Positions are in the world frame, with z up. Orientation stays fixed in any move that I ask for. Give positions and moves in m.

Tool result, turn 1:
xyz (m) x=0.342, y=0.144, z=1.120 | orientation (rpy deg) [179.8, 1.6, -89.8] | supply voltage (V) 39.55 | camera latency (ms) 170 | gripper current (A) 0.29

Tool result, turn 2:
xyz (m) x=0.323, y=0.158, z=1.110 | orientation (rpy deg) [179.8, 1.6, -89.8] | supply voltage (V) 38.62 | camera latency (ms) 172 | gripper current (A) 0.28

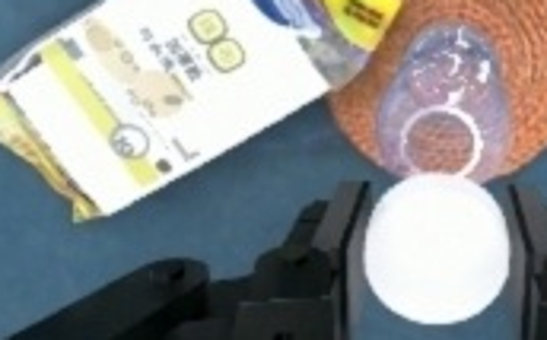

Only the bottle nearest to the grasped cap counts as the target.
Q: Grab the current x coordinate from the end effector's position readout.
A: 0.323
